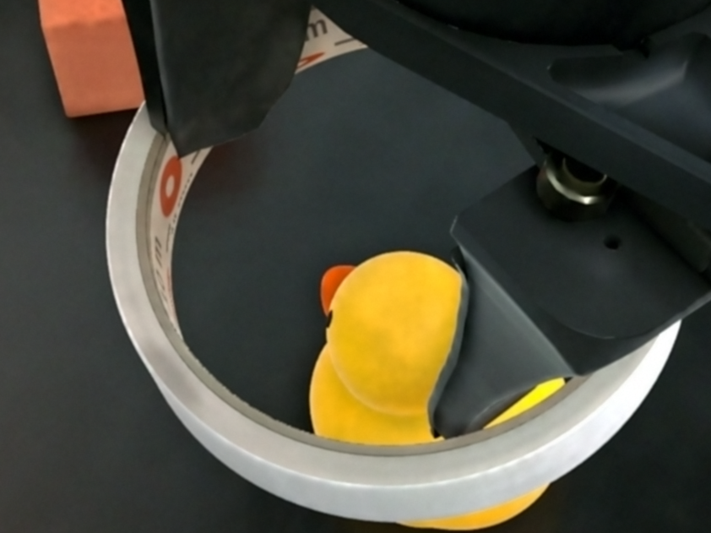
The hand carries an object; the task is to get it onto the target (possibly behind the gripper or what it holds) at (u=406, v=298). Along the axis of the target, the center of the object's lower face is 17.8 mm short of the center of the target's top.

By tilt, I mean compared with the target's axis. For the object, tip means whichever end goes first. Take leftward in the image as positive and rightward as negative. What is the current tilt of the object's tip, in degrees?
-5°
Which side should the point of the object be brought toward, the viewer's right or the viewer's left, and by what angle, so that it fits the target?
The viewer's left, 5°
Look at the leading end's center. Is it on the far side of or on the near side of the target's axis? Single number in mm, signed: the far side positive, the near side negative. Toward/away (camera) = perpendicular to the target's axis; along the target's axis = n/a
-0.4
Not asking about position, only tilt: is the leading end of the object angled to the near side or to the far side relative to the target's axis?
Far side
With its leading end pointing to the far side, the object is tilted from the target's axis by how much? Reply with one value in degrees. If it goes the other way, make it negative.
4
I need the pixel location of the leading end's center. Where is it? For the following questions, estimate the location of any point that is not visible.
(406,249)
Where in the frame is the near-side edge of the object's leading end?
(401,523)
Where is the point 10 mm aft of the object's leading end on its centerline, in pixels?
(401,222)
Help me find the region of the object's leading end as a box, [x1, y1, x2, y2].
[132, 11, 688, 523]
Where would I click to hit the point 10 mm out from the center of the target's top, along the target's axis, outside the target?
(406,270)
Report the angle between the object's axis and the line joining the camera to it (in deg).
25
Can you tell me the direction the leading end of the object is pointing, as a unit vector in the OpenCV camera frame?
[0.08, 0.42, 0.91]
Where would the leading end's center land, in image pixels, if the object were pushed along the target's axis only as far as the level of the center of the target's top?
(405,300)
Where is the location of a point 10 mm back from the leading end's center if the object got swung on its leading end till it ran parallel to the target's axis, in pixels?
(407,218)
